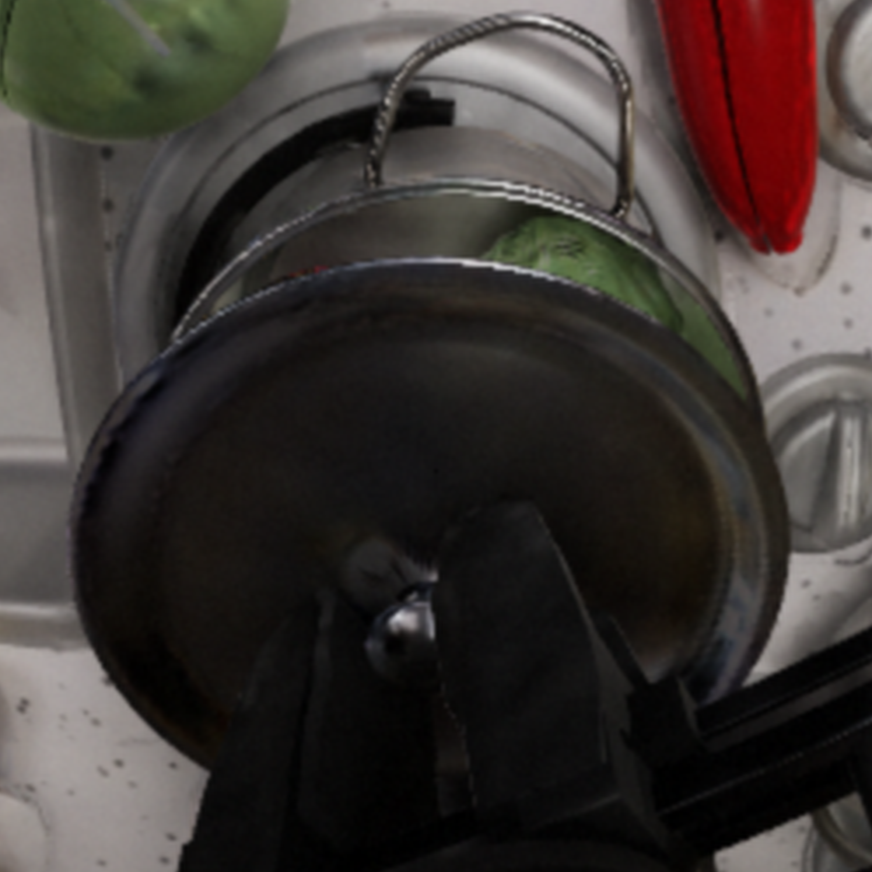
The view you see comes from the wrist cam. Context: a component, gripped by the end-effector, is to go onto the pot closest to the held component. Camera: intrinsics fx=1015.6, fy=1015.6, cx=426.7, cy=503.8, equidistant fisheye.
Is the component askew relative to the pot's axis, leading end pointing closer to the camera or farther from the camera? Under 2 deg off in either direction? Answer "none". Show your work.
Leading end at [429, 582]
10 mm back along its center line: [429, 631]
If it were straight, that would be at [428, 627]
The difference has a component of 4.8 px farther from the camera
At about 6.19 px/mm, that's 4.8 / 6.19 = 0.8 mm
Its back end leans asin(0.8 / 10) = 5° that way, so its leading end points closer to the camera
Answer: Closer
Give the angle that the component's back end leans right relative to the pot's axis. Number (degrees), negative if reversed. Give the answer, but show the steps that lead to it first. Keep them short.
Leading end at [429, 582]
10 mm back along its center line: [429, 631]
If it were straight, that would be at [428, 627]
The difference has a component of 1.5 px right
At about 7.81 px/mm, that's 1.5 / 7.81 = 0.2 mm
Its back end leans asin(0.2 / 10) = 1° that way, so its leading end points left
Answer: 1
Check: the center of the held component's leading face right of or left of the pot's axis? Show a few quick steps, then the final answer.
Leading end at [429, 582], pot at [455, 498]
Gap along the axis ≈ 13.9 mm
Pushed straight on, it lands at [430, 528]
Its miss has a component of 25.1 px left
Scale that way ≈ 6.84 px/mm
Offset = 25.1 / 6.84 = 3.7 mm
Answer: Left
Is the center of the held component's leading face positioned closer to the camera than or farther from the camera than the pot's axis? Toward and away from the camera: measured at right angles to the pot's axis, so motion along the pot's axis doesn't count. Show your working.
Leading end at [429, 582], pot at [455, 498]
Gap along the axis ≈ 13.9 mm
Pushed straight on, it lands at [430, 528]
Its miss has a component of 30.4 px farther from the camera
Scale that way ≈ 5.87 px/mm
Offset = 30.4 / 5.87 = 5.2 mm
Answer: Farther
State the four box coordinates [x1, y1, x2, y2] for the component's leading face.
[122, 294, 735, 780]
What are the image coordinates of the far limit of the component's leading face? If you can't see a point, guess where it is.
[430, 781]
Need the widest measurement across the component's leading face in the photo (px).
613 px
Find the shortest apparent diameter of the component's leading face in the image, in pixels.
487 px
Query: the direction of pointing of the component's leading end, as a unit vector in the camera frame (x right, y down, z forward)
[0.00, -0.57, 0.82]
